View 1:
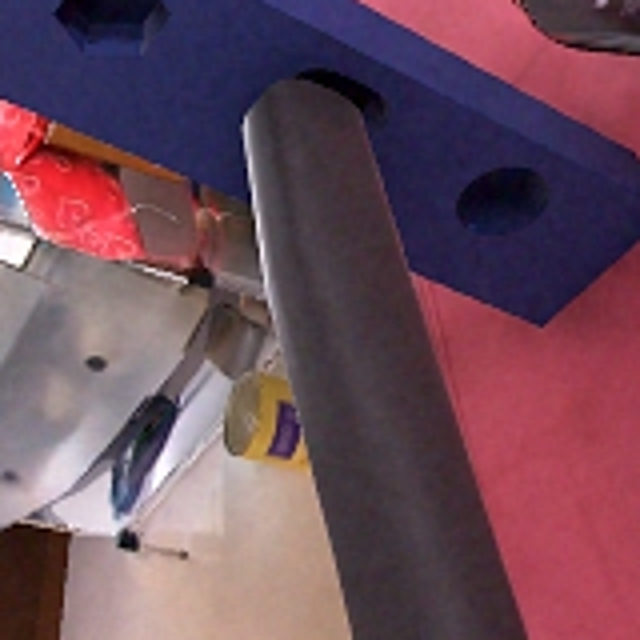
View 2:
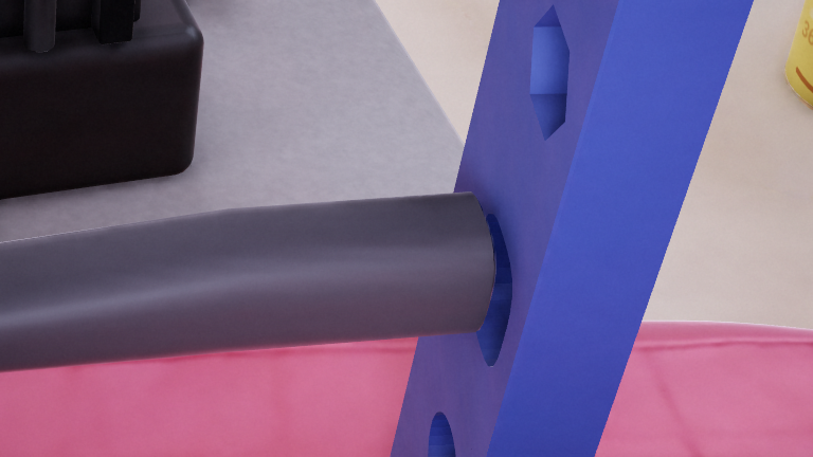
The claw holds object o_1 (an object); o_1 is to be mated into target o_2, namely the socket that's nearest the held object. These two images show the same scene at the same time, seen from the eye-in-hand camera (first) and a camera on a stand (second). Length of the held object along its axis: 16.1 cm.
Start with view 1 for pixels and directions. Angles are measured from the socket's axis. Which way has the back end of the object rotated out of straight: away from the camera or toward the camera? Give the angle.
Toward the camera, 3°
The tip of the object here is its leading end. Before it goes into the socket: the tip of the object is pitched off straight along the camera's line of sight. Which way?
Away from the lens
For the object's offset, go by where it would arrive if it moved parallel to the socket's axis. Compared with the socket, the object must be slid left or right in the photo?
Right
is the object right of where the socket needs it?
no
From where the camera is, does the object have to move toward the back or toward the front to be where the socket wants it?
back
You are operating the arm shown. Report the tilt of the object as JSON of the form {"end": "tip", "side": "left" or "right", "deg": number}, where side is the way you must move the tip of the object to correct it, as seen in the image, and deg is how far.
{"end": "tip", "side": "right", "deg": 2}
